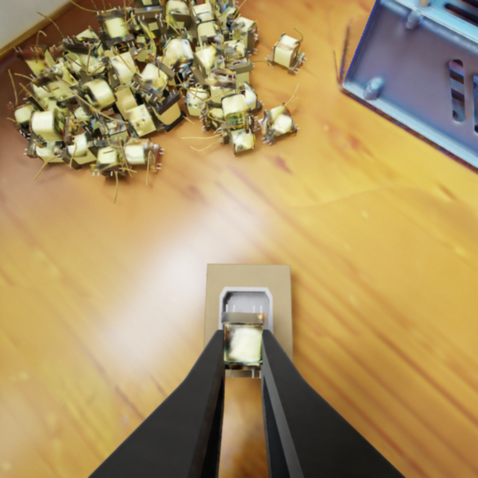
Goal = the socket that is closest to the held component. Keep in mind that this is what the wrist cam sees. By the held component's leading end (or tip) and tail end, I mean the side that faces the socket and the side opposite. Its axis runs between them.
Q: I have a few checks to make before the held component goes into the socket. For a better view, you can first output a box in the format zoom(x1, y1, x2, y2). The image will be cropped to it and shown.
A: zoom(180, 280, 330, 430)
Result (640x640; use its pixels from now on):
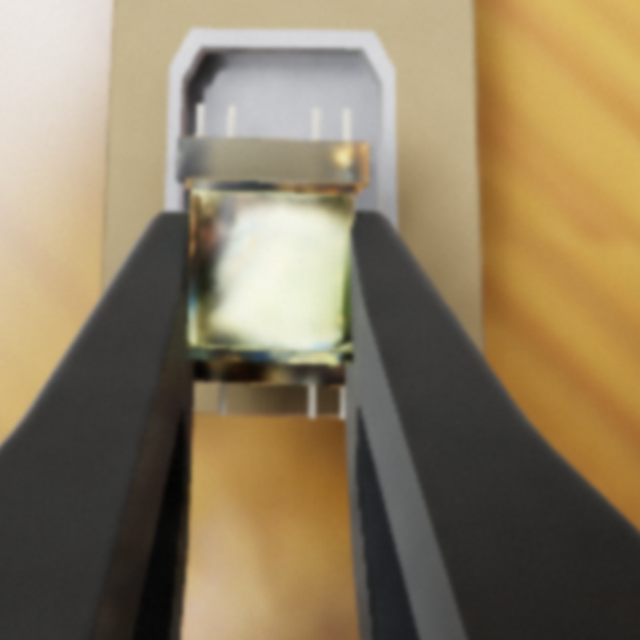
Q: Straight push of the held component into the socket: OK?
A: Not yet. Shift the held component 5.1 mm toward the top of the picture. Then slide it straight in.
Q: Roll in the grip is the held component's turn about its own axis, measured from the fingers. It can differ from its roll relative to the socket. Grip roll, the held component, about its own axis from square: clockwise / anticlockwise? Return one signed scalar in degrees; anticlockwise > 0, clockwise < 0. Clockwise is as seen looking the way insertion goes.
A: -2
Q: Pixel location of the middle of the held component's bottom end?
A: [270, 255]
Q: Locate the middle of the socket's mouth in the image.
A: [280, 191]
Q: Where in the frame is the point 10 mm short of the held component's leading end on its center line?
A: [270, 265]
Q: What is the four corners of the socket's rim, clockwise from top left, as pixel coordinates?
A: [182, 45], [382, 48], [385, 347], [173, 343]
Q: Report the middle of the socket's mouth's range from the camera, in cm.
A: 13.9 cm
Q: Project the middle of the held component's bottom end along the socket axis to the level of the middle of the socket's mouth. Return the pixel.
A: [272, 241]
